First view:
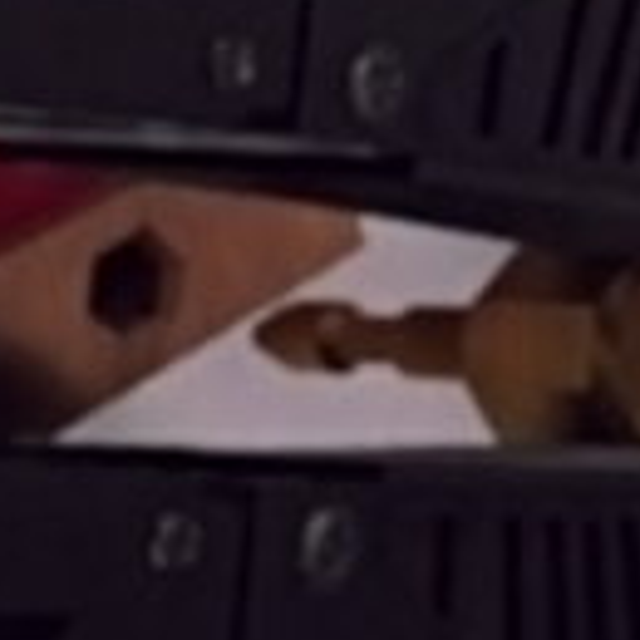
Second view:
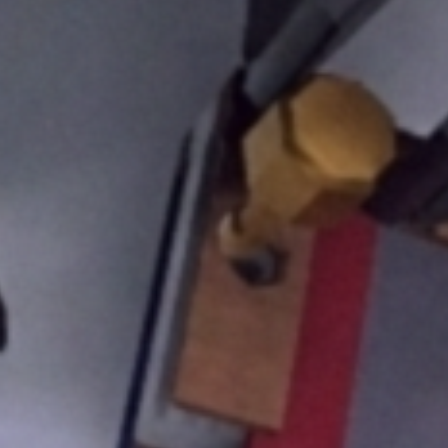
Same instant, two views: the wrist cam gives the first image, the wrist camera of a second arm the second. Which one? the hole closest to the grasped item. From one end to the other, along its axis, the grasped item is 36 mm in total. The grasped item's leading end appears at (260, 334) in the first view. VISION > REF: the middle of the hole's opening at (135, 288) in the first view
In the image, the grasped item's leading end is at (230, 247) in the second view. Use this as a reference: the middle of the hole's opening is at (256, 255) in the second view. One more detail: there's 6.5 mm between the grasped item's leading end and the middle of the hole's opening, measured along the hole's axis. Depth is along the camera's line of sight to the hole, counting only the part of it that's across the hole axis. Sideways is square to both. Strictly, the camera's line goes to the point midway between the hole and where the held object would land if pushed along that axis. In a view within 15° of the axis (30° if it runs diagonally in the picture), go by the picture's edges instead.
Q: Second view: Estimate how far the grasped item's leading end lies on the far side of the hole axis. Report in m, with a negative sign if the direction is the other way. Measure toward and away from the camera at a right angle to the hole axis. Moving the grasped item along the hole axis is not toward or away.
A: -0.006

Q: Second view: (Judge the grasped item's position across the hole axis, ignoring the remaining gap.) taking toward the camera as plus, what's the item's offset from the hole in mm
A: +6 mm

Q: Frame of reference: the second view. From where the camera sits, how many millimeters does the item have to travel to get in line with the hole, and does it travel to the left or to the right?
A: 3 mm, to the right

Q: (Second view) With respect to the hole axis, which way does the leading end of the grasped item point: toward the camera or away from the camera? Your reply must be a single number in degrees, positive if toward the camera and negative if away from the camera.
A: 1

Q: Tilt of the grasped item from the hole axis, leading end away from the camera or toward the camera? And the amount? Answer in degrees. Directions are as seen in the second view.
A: toward, 1 degree
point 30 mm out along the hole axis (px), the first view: (476, 310)
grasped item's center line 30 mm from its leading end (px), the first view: (594, 350)
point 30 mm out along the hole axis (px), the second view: (341, 162)
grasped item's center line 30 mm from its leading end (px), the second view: (322, 151)
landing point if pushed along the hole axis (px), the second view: (213, 266)
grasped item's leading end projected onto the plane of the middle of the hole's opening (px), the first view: (189, 329)
